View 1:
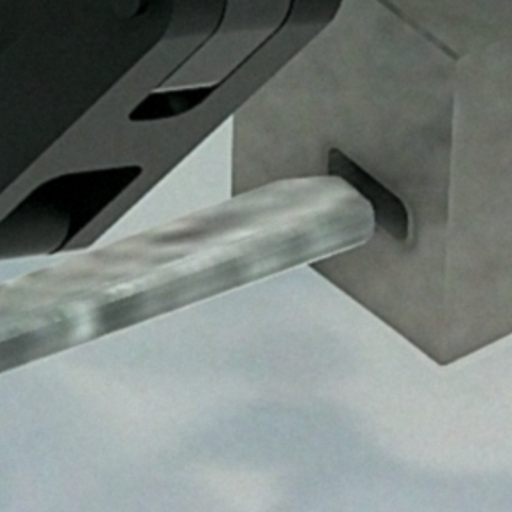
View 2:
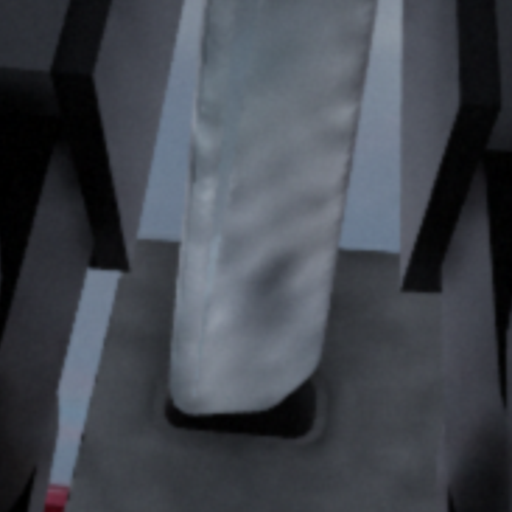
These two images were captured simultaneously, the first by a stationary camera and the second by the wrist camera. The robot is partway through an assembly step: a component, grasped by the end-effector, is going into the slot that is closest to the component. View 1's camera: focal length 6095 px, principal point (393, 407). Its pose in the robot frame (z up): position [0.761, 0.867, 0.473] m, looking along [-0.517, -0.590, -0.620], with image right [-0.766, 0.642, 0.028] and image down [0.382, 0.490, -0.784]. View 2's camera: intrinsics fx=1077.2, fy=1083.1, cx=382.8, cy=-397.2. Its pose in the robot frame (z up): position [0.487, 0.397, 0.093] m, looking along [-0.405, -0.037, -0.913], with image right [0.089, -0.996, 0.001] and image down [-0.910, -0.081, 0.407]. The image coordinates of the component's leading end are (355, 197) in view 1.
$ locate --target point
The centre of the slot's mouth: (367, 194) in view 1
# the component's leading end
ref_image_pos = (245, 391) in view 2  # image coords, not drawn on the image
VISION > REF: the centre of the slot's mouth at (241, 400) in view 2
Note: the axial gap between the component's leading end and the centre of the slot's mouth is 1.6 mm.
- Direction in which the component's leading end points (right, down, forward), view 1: [0.78, -0.31, 0.54]
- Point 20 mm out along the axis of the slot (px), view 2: (255, 280)
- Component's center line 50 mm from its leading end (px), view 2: (280, 83)
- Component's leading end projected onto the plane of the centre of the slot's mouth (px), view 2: (244, 400)
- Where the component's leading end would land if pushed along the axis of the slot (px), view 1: (365, 193)
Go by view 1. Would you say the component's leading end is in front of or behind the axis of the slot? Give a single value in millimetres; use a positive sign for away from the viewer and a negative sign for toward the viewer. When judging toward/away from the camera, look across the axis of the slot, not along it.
0.3
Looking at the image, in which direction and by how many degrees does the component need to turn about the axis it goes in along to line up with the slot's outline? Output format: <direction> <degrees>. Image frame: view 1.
clockwise 15
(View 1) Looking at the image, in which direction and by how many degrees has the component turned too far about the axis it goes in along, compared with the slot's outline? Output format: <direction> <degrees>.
counterclockwise 15
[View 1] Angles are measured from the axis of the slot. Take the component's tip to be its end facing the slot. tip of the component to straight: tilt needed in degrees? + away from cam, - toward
-3°
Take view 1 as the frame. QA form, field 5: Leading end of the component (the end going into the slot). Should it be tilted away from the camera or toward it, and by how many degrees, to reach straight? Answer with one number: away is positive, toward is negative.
-3°
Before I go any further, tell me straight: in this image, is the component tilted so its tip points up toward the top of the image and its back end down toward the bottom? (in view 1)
No
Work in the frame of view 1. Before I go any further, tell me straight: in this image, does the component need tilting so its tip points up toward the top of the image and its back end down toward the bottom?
Yes
